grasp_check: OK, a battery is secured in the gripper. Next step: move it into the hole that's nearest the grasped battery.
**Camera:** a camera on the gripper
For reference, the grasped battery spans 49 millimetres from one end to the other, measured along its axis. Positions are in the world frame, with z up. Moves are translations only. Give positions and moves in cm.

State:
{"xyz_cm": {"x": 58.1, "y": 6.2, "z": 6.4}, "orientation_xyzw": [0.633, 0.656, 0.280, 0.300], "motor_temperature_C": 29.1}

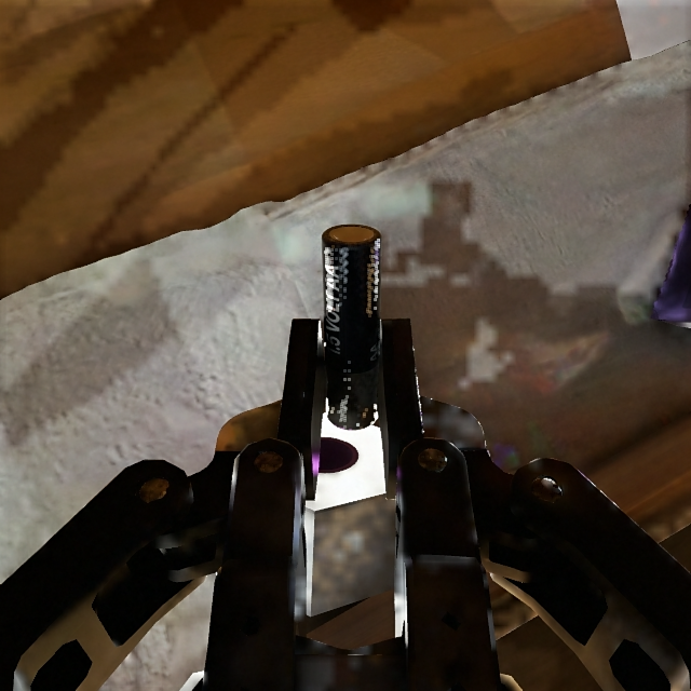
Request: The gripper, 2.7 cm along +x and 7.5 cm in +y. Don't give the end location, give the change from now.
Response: {"x": 2.7, "y": 7.5, "z": 0.0}
